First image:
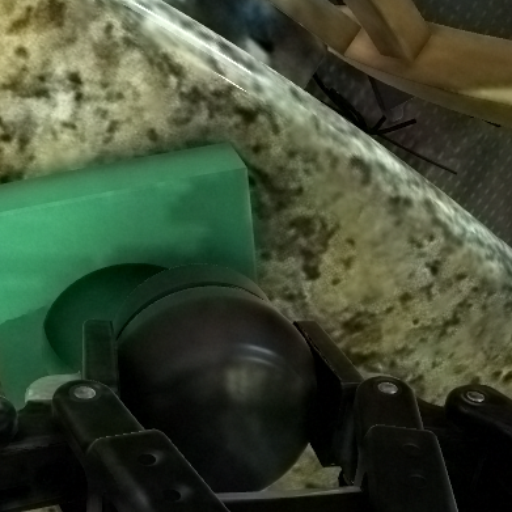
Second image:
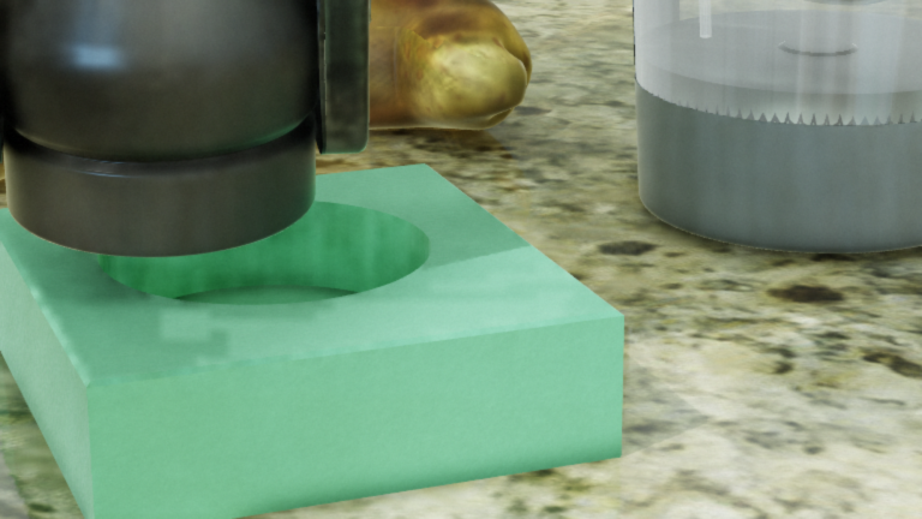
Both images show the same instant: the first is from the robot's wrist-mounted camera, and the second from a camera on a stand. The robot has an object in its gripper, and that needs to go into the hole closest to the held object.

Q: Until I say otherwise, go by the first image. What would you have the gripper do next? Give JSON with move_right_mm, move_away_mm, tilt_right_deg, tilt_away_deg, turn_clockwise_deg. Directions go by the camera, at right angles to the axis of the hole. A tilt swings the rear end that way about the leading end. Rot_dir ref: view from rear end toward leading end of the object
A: {"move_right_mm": -17.4, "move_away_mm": 4.6, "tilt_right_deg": -1, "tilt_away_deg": 5, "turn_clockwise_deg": 0}
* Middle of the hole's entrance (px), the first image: (131, 345)
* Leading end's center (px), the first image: (194, 343)
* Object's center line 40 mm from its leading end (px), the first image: (220, 429)
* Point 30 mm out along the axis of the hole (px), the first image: (139, 410)
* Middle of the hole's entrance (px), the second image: (264, 248)
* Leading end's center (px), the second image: (162, 198)
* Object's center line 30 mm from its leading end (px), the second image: (154, 11)
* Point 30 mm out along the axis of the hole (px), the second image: (258, 65)
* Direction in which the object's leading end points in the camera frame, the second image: [-0.01, 0.92, 0.40]
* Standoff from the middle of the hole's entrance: 1.17 cm
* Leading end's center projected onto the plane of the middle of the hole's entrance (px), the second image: (166, 270)
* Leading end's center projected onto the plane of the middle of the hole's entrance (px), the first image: (188, 320)
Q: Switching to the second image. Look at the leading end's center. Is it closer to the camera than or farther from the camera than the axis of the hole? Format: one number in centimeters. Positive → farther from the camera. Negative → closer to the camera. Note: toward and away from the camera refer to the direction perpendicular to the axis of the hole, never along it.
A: -0.90
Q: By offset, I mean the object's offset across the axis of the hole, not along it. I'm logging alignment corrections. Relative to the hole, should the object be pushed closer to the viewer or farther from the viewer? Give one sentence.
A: It should be pushed farther from the viewer.
